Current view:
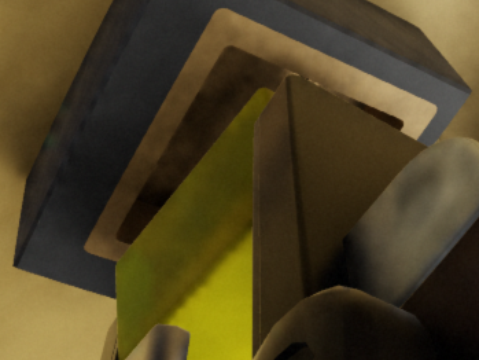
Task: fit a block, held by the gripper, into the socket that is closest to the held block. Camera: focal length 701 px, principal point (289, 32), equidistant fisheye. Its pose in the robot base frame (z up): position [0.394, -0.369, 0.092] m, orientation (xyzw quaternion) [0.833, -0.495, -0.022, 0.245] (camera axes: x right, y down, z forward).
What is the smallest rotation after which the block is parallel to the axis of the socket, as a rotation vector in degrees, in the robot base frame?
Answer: [0, 0, 0]
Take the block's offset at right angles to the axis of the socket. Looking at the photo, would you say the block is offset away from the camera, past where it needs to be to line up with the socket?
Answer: Yes
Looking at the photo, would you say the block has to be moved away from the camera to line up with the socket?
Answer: No
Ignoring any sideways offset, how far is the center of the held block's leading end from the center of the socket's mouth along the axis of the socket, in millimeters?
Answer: 5.5 mm
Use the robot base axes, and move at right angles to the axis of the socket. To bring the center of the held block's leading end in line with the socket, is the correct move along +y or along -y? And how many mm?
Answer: 1.2 mm +y
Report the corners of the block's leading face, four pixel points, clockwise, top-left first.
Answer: (260, 81), (421, 174), (272, 325), (112, 263)
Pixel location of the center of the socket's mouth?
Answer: (257, 183)
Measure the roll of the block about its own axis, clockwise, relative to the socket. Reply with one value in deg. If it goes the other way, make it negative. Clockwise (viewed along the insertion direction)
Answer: +7
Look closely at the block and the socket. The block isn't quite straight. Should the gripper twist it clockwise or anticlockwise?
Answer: anticlockwise
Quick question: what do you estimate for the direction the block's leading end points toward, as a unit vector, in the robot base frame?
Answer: [0.00, 0.00, -1.00]
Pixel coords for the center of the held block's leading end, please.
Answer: (267, 222)
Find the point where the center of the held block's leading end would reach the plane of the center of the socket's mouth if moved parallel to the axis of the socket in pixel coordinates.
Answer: (259, 195)
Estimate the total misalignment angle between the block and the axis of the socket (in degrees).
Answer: 0
